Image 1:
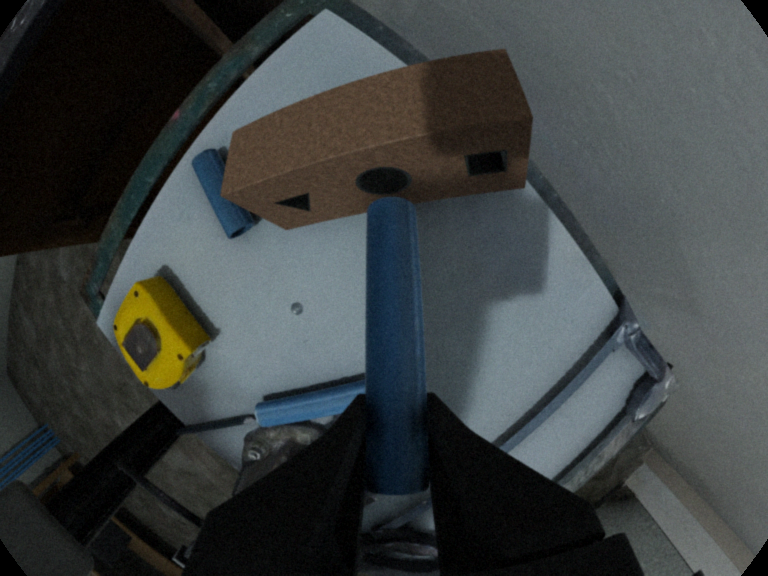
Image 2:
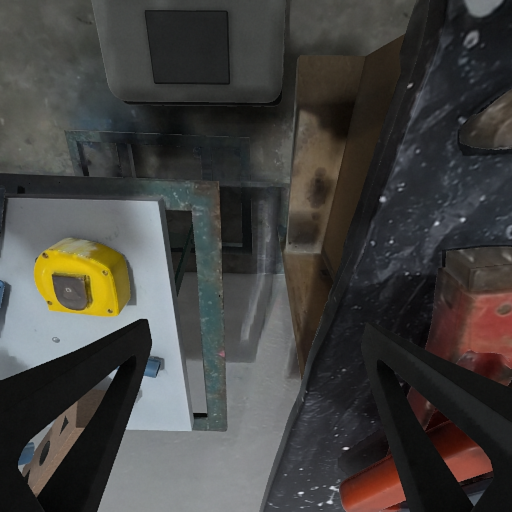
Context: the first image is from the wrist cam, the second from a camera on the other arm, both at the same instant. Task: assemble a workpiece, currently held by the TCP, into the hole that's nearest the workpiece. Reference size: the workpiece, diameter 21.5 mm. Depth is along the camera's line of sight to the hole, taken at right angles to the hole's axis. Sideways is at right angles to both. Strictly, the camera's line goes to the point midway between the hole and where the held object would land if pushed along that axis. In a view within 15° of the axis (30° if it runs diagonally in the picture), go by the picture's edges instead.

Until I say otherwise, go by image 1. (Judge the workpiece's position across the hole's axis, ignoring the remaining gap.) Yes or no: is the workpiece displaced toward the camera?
No
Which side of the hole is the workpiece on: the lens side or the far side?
the far side
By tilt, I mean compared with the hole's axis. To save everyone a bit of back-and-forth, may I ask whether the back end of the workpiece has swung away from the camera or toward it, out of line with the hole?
Toward
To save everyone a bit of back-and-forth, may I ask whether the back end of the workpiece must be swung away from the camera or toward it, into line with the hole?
Away
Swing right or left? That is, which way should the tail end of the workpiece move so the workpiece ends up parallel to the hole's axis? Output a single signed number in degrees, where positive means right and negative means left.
+1
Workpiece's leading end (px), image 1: [391, 211]
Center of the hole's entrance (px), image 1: [383, 181]
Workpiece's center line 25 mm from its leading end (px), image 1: [392, 261]
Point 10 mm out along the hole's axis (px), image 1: [384, 201]
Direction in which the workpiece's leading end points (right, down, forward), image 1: [-0.01, -0.92, 0.38]
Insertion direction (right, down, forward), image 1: [-0.04, -0.98, 0.18]
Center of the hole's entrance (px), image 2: [44, 452]
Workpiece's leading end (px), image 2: [30, 452]
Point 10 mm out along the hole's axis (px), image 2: [35, 453]
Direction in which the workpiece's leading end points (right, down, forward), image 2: [0.59, 0.29, 0.75]
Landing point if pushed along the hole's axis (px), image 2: [44, 452]
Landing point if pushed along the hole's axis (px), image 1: [389, 183]
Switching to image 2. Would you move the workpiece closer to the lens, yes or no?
Yes
